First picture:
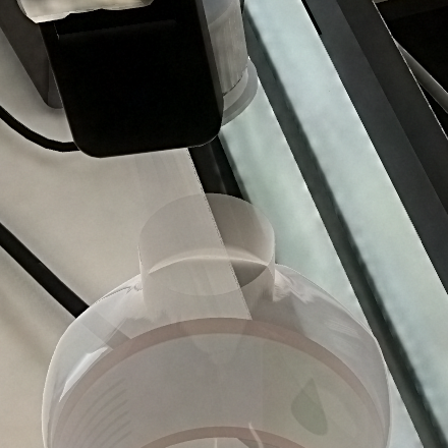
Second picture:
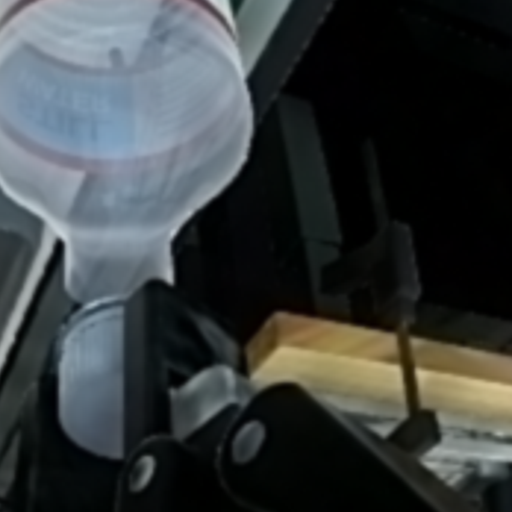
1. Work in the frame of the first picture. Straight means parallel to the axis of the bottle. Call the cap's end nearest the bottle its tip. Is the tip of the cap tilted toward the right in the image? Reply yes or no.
yes

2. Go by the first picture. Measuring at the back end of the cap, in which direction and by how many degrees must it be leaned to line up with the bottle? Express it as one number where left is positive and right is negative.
-6°

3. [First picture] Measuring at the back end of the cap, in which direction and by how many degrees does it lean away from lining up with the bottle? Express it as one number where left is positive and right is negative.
+6°

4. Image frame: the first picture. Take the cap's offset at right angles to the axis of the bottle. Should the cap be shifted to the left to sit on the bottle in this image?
No

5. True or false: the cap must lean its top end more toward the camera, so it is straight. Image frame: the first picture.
True

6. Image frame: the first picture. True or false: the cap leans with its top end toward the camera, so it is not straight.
False

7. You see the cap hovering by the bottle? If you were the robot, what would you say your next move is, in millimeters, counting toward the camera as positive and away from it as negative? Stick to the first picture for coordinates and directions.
+10.4 mm
